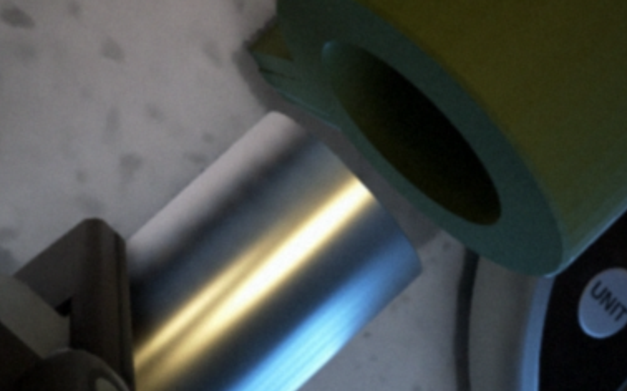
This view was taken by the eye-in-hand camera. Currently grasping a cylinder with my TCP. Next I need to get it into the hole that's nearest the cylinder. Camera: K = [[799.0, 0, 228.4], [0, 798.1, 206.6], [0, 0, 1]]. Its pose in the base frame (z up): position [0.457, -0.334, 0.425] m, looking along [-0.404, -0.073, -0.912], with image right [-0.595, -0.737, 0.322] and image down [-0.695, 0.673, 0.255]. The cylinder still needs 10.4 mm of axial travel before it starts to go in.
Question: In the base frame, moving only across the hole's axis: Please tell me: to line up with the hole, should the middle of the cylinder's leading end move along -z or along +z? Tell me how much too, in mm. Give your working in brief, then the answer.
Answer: Move toward the bottom of the picture ≈ 0.1 mm, along [-0.88, 0.00, 0.48]
Move to the far side ≈ -6.6 mm, along [-0.48, 0.00, -0.88]
z: 0.1 × 0.48 + -6.6 × -0.88 = 5.9 mm
So: 5.9 mm +z

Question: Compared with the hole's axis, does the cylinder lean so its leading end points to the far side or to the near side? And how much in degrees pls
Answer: 0°

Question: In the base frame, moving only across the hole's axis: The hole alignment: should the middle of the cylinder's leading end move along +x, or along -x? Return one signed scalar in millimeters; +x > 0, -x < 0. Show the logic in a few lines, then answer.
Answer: Move toward the bottom of the picture ≈ 0.1 mm, along [-0.88, 0.00, 0.48]
Move to the far side ≈ -6.6 mm, along [-0.48, 0.00, -0.88]
x: 0.1 × -0.88 + -6.6 × -0.48 = 3.1 mm
So: 3.1

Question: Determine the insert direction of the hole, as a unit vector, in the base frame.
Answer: [0.00, -1.00, 0.00]

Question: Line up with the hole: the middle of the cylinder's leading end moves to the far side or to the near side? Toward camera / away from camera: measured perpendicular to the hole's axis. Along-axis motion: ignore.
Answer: Near side
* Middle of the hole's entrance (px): (406, 135)
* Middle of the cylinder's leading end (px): (343, 193)
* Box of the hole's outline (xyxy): [321, 40, 501, 225]
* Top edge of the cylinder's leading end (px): (268, 114)
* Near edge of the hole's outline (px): (437, 107)
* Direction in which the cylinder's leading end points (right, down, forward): [0.74, -0.67, 0.07]
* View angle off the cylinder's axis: 80°
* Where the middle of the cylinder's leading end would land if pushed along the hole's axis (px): (395, 144)
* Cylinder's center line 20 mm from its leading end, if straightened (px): (238, 289)
